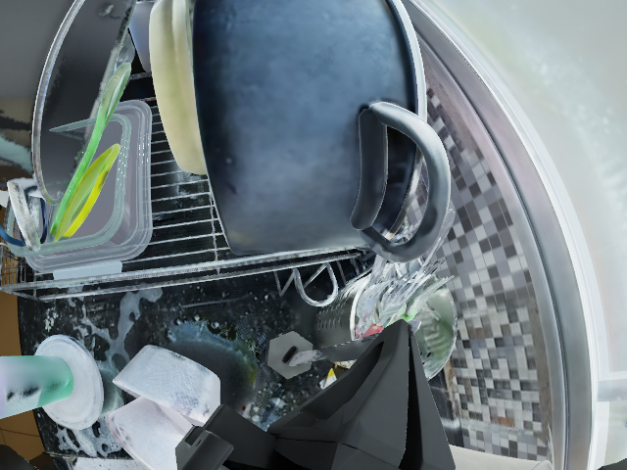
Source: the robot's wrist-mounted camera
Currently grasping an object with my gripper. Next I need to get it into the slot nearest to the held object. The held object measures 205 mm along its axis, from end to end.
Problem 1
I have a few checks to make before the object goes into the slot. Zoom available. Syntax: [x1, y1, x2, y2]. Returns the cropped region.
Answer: [240, 310, 340, 410]
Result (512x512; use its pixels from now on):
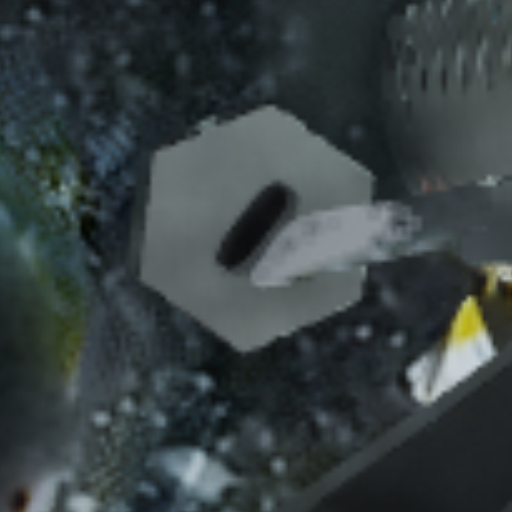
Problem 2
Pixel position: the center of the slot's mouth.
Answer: [257, 228]
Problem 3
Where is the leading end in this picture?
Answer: [270, 253]
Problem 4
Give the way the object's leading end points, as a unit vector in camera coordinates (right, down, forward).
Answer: [-0.33, 0.46, 0.83]
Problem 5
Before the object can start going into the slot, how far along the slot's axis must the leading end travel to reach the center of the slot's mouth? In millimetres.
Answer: Hard to tell from nearly end-on: about 0 to 28 mm. A look from the side would help.
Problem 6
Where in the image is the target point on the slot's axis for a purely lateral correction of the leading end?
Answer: [260, 230]
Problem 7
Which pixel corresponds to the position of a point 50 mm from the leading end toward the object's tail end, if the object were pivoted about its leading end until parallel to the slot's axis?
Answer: [319, 281]
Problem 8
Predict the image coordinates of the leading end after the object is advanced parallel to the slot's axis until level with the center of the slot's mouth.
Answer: [267, 252]
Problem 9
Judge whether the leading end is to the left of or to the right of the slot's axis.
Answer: Right
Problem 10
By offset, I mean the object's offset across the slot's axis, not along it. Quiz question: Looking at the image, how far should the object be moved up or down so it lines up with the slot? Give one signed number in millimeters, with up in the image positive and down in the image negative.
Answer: +5.2 mm
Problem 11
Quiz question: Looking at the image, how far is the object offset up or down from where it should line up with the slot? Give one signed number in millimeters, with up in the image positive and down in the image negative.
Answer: -5.2 mm
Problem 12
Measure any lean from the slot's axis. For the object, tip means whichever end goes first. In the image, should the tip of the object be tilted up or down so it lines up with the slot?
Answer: up
